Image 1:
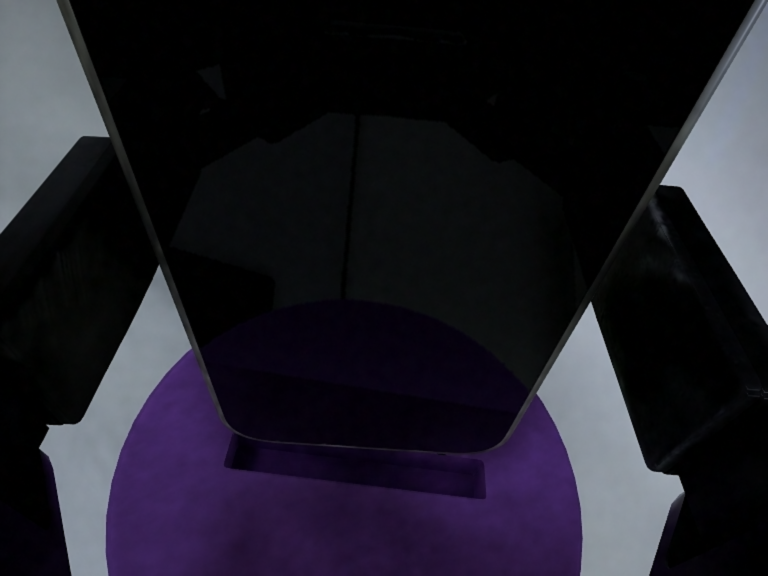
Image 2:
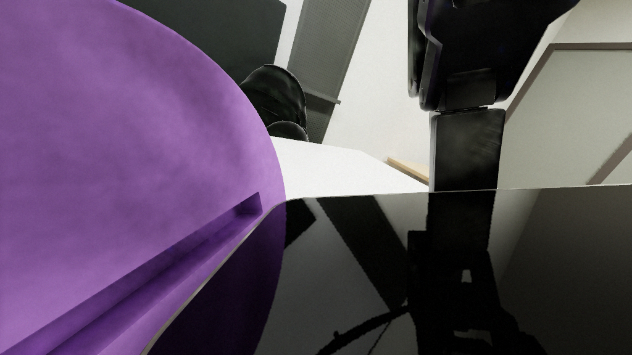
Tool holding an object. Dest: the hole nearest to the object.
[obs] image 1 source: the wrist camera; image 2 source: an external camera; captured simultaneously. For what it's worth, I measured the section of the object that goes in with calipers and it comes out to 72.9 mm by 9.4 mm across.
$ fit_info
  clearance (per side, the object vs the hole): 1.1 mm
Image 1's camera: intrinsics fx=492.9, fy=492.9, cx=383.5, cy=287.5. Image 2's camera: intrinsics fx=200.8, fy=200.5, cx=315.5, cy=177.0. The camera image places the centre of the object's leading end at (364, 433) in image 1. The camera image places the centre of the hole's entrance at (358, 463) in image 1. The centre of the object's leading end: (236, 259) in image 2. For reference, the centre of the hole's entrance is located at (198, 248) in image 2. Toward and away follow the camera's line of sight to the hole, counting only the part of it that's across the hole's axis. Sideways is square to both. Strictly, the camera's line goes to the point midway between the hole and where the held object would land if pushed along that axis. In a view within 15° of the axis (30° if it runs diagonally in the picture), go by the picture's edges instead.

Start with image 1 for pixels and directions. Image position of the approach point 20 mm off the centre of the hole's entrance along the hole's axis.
(366, 433)
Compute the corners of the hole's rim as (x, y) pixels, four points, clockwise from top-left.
(234, 428), (484, 460), (486, 499), (222, 467)
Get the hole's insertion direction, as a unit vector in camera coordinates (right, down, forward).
[-0.14, 0.65, 0.74]
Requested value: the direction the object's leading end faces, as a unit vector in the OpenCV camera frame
[-0.07, 0.66, 0.75]
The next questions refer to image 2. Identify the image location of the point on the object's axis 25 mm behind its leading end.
(318, 262)
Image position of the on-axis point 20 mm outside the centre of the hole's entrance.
(253, 252)
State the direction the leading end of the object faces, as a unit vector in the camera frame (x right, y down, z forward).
[-0.97, 0.06, 0.22]
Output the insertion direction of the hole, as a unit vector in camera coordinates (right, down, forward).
[-0.96, 0.04, 0.29]
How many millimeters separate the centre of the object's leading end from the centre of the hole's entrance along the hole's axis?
13.5 mm
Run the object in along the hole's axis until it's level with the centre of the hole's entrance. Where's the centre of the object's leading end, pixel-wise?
(201, 256)
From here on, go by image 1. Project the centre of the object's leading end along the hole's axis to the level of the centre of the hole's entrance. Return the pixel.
(359, 453)
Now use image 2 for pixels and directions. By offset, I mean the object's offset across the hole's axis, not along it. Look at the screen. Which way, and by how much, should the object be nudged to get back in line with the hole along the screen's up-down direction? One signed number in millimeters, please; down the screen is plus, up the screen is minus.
-2.4 mm
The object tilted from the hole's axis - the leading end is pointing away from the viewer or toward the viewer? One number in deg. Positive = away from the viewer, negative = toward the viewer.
-3
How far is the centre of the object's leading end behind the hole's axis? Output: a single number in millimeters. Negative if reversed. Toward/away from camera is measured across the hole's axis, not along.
2.0
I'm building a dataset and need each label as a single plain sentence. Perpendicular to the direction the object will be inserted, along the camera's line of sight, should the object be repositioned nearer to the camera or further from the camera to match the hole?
It should be repositioned nearer to the camera.
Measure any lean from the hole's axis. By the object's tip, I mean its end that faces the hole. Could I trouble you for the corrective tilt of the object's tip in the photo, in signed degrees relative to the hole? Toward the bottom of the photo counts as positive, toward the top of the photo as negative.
-3°
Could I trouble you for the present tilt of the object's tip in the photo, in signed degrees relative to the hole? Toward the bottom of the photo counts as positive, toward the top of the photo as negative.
+3°
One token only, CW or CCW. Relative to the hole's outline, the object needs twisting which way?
CW
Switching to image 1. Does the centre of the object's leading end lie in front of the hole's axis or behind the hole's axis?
behind
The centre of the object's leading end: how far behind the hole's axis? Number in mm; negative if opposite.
3.1
